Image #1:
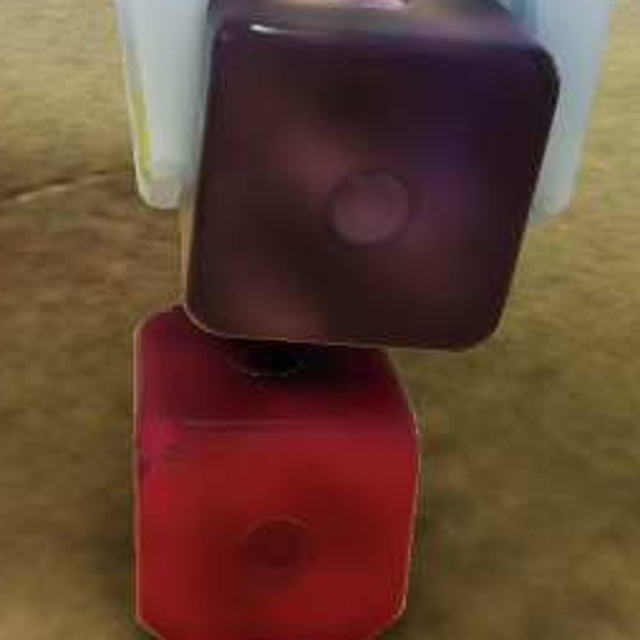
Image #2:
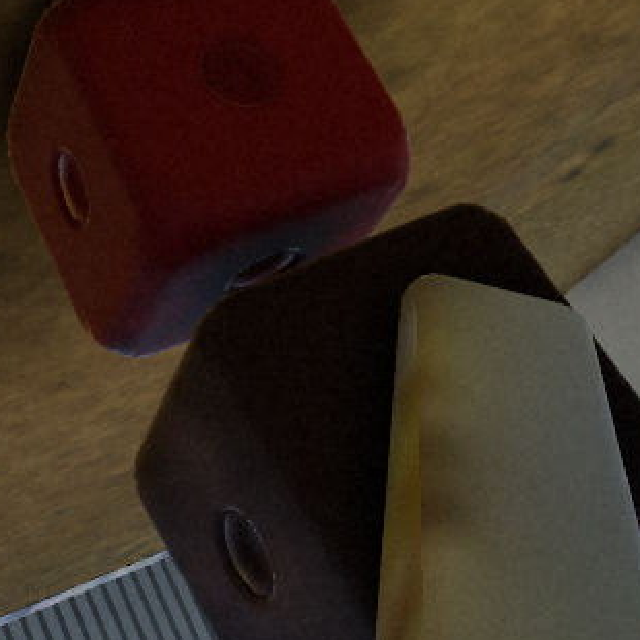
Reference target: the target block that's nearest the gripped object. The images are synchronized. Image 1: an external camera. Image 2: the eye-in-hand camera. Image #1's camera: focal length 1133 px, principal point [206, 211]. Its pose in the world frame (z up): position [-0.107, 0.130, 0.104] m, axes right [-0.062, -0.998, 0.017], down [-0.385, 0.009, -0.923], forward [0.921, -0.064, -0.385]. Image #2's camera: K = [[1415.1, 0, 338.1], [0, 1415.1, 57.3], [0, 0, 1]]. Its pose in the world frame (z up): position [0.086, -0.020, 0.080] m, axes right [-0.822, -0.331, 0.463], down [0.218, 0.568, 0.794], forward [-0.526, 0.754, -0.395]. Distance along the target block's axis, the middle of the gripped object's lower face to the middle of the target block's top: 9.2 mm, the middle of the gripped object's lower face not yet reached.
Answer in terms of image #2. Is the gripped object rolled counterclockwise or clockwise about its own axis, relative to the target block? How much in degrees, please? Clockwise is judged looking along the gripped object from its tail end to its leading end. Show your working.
Across its leading end, its midline runs from [154, 390] to [424, 272]
Matched to the target block, that would run from [153, 392] to [426, 270]
So it's rolled about 1° clockwise
Answer: 1 deg clockwise
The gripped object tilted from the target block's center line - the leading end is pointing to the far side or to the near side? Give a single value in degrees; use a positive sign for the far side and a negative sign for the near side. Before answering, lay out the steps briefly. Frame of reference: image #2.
If it were straight, the gripped object would be seen about 75° from end-on
It's seen about 73° from end-on
Its tail end leans 75 - 73 = 2° to the near side, so its leading end points to the far side
Answer: +2
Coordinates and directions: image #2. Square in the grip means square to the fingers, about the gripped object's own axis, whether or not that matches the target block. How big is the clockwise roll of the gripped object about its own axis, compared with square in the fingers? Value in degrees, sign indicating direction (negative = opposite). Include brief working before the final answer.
Across its leading end, its midline runs from [154, 390] to [424, 272]
Square in the fingers, that would run from [155, 389] to [424, 273]
So it's rolled about 1° counterclockwise
Answer: -1
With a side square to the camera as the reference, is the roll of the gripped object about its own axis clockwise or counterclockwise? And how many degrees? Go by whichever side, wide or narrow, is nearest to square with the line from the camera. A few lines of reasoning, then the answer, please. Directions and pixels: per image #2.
Across its leading end, its midline runs from [154, 390] to [424, 272]
Square to the camera, that would run from [156, 422] to [436, 234]
So it's rolled about 31° clockwise
Answer: 31 deg clockwise
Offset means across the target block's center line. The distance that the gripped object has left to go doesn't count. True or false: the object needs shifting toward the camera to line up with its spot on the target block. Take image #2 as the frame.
False
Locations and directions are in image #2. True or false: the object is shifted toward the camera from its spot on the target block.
True
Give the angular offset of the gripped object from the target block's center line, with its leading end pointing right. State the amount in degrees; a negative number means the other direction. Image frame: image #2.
-5
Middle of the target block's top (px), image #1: [267, 355]
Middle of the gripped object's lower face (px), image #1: [322, 277]
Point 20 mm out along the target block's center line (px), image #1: [273, 206]
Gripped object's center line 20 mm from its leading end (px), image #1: [347, 127]
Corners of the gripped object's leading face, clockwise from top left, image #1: [181, 206], [429, 226], [494, 364], [185, 342]
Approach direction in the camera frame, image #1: [-0.02, 0.92, 0.39]
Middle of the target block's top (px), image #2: [264, 272]
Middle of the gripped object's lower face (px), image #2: [298, 327]
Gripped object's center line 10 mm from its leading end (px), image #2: [350, 408]
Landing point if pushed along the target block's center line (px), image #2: [259, 251]
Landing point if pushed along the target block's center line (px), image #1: [318, 342]
